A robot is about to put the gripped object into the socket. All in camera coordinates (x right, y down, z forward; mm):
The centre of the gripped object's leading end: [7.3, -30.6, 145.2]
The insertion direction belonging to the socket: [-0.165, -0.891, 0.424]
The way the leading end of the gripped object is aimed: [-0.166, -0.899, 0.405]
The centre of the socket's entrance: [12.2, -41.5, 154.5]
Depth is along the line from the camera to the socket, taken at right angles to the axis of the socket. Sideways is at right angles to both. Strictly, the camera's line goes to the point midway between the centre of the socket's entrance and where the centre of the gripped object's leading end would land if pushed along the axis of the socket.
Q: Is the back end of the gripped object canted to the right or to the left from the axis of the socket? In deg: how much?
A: 0°
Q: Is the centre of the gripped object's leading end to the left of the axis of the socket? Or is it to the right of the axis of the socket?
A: left
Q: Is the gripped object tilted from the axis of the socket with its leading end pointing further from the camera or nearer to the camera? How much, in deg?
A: nearer, 1°
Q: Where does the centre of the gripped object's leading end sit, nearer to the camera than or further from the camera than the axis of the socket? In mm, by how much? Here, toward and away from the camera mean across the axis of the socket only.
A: nearer, 5.1 mm
